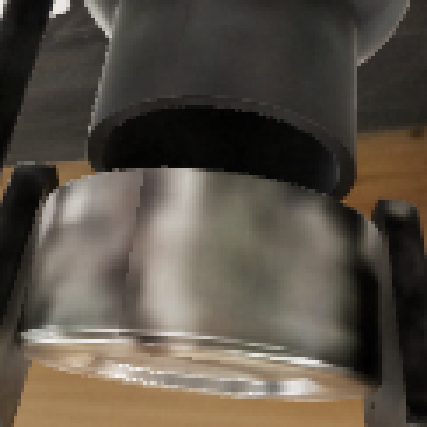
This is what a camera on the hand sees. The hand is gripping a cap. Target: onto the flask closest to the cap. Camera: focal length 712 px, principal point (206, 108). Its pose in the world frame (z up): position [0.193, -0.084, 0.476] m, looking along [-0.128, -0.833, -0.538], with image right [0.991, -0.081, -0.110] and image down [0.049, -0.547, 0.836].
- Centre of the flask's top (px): (218, 172)
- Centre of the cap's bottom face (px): (211, 230)
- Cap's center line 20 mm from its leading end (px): (198, 353)
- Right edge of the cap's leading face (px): (377, 248)
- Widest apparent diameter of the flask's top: 273 px
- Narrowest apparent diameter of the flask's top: 129 px
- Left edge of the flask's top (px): (84, 156)
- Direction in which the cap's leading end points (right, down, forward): [0.10, -0.89, 0.45]
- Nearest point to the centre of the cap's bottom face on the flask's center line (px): (211, 231)
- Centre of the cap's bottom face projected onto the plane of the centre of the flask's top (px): (218, 171)
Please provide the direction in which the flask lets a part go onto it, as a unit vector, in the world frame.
[0.00, 0.00, -1.00]
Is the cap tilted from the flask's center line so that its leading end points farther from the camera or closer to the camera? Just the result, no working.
Closer
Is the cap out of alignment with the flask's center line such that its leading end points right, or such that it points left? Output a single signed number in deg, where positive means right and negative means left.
-1
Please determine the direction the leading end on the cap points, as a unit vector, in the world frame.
[0.00, 0.10, -1.00]
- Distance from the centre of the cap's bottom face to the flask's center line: 0.3 mm
